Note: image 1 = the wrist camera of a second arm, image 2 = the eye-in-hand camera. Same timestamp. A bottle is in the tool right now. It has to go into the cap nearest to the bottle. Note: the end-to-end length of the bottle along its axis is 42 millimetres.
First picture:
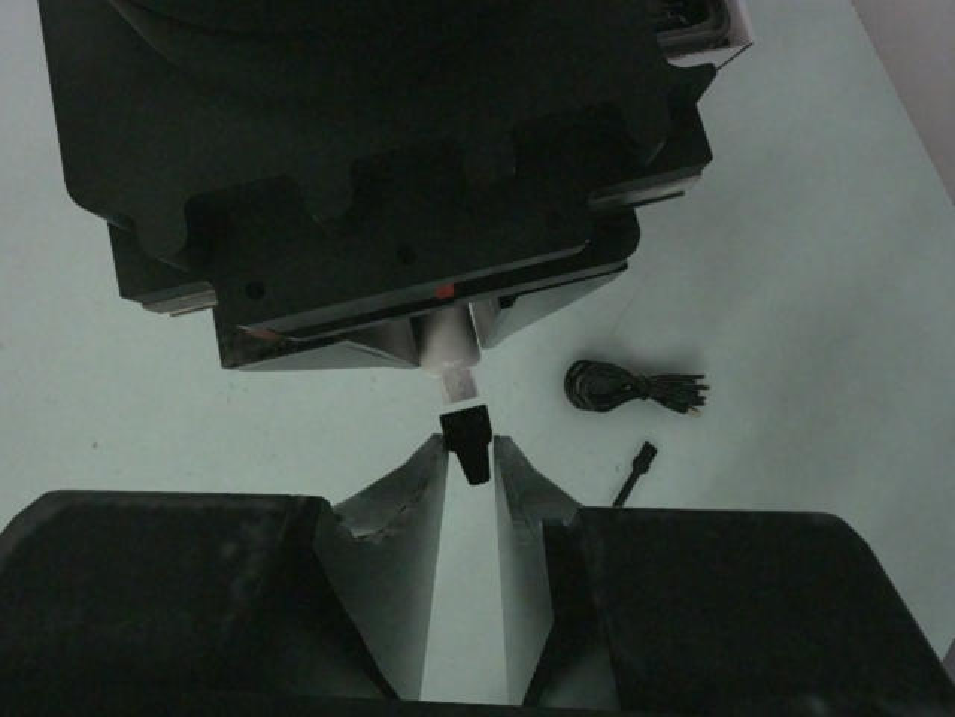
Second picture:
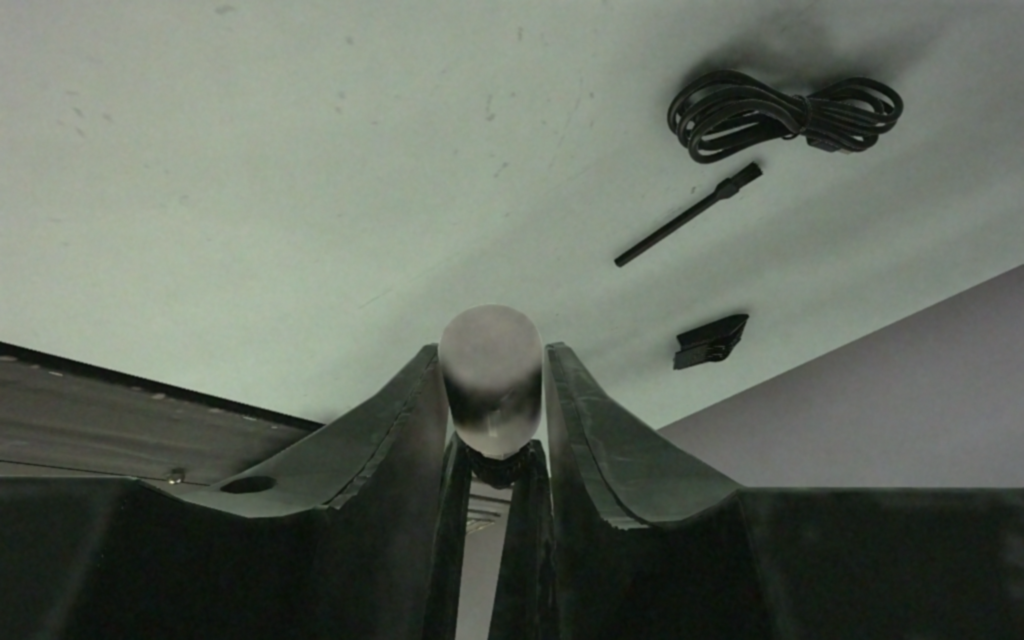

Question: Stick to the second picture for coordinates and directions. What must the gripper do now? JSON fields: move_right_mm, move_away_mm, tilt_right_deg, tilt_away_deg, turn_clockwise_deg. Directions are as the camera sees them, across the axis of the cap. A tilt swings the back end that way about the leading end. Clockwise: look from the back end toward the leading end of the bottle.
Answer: {"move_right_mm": -0.4, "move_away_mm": 0.4, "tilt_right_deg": 1, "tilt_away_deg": 0, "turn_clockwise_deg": 0}
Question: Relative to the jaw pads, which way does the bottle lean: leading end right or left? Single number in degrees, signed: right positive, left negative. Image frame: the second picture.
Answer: 1
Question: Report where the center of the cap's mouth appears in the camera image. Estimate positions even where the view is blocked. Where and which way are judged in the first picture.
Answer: x=462, y=409
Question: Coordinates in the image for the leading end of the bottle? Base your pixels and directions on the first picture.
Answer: x=461, y=401
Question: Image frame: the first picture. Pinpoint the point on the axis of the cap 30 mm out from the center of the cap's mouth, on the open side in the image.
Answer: x=441, y=320
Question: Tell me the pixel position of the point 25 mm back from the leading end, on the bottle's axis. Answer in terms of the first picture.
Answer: x=442, y=327
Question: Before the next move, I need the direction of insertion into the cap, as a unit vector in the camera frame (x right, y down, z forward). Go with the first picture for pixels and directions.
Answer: [0.24, 0.97, -0.09]
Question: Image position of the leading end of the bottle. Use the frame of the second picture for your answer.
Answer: x=499, y=437
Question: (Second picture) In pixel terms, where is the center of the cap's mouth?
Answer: x=497, y=440
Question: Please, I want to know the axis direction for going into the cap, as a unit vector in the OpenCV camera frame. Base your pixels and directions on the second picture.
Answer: [0.01, 0.58, 0.82]
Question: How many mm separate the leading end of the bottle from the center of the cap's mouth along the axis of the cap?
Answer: 3 mm
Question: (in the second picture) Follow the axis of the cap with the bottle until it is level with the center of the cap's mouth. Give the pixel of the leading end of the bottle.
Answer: x=499, y=441
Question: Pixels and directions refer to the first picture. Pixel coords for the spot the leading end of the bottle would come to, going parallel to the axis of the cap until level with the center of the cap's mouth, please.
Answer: x=463, y=409
